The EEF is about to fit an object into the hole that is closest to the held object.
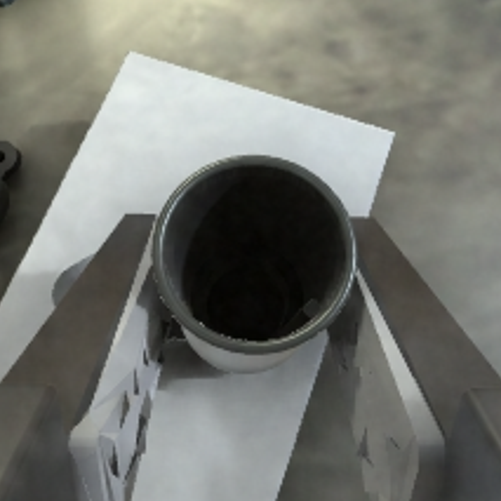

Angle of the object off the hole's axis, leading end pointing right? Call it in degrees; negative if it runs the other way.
-3.8

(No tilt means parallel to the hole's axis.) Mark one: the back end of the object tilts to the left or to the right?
right

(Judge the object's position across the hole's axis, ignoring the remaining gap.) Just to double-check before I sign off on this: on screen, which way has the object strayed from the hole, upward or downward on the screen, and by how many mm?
Downward, 5.9 mm

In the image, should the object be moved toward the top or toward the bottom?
Top

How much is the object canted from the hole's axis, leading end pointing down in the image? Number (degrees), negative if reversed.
0.5

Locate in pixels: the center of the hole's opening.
x=162, y=282

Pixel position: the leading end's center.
x=245, y=309

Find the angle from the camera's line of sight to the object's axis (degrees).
8.1 degrees

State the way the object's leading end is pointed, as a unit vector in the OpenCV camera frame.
[-0.03, 0.29, 0.96]

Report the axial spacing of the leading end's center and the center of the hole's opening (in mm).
3.8 mm

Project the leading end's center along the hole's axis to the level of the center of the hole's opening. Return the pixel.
x=245, y=311
